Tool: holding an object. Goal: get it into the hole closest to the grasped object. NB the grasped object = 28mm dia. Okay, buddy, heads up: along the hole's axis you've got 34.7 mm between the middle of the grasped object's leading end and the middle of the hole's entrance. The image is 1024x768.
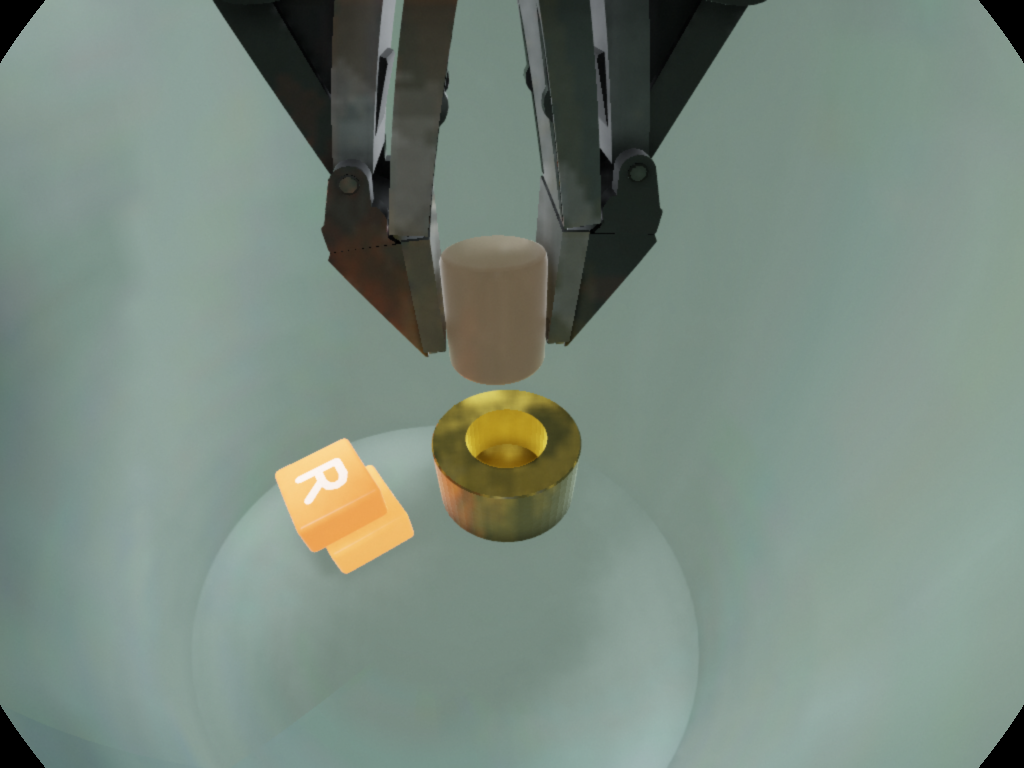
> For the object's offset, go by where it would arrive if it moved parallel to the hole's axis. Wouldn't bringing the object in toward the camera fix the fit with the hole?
No
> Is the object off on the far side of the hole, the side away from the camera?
No
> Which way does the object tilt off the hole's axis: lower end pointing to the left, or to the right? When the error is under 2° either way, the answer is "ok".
ok
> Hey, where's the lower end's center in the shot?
[497, 358]
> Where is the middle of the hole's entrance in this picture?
[506, 436]
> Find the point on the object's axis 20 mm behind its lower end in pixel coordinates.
[495, 298]
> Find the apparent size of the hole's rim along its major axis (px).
81 px
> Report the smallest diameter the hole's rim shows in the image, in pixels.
58 px
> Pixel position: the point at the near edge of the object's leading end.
[497, 387]
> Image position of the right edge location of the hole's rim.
[547, 435]
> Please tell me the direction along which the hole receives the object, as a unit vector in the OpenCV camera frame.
[0.00, 0.78, 0.63]
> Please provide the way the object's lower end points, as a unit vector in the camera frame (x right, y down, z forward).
[0.01, 0.78, 0.62]
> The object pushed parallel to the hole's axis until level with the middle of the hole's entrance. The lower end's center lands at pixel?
[499, 439]
